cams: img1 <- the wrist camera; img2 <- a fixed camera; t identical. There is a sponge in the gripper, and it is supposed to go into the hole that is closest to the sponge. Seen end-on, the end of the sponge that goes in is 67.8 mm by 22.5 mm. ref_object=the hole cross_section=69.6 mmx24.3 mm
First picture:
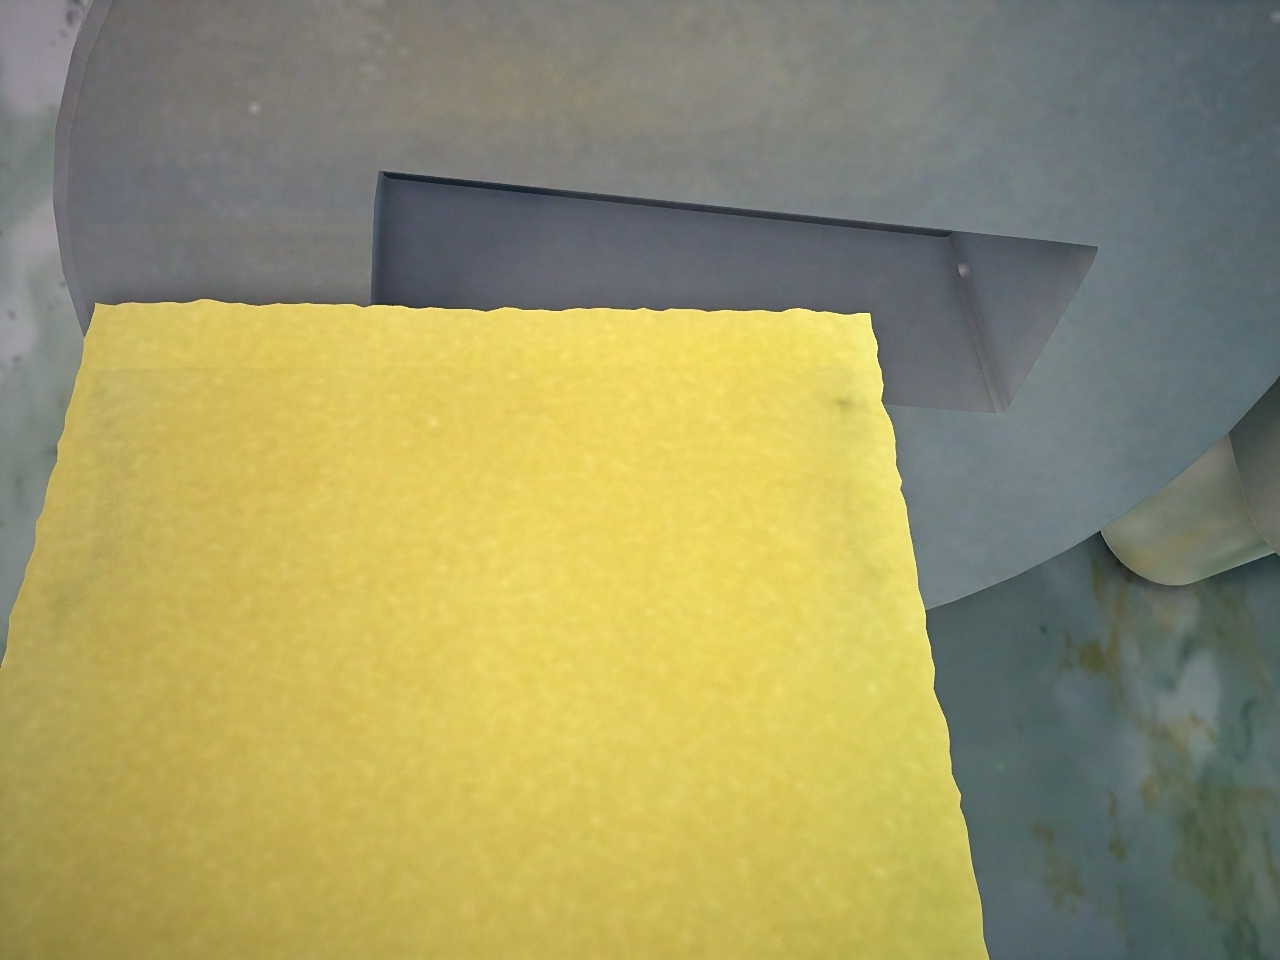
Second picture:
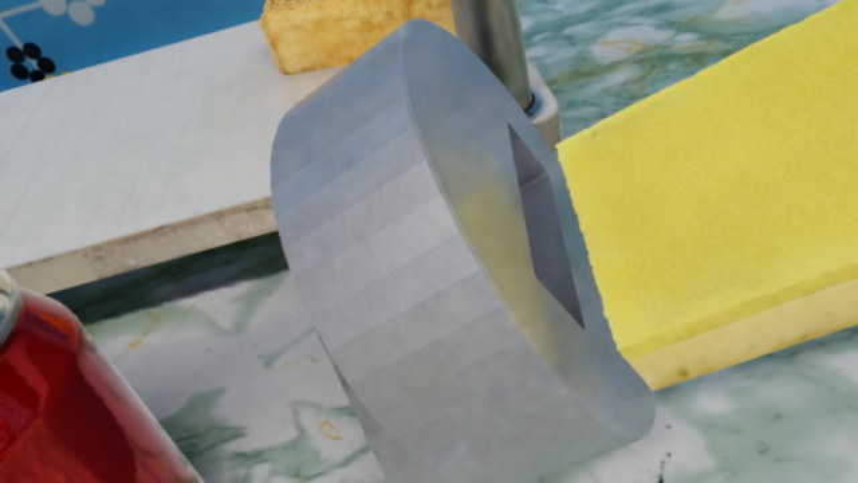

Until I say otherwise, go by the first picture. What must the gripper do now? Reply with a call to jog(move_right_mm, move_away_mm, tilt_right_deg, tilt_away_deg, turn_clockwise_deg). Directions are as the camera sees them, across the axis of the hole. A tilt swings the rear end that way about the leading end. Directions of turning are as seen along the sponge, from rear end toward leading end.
jog(22.8, 3.0, 2, -5, 7)
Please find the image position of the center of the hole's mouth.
(726, 304)
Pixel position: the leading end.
(493, 378)
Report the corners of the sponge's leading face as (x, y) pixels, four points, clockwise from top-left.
(95, 294), (872, 308), (829, 451), (147, 443)
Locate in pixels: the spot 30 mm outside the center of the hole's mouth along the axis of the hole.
(763, 544)
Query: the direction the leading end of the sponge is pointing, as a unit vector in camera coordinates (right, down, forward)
[-0.04, -0.82, 0.57]
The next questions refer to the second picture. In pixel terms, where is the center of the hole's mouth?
(542, 215)
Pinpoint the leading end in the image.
(595, 257)
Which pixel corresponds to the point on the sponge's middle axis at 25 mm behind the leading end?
(695, 216)
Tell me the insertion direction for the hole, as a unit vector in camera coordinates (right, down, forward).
[-0.80, 0.47, 0.38]
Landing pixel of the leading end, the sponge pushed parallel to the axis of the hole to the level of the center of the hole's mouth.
(558, 276)
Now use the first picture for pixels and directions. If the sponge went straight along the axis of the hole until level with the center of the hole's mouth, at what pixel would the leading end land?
(493, 300)
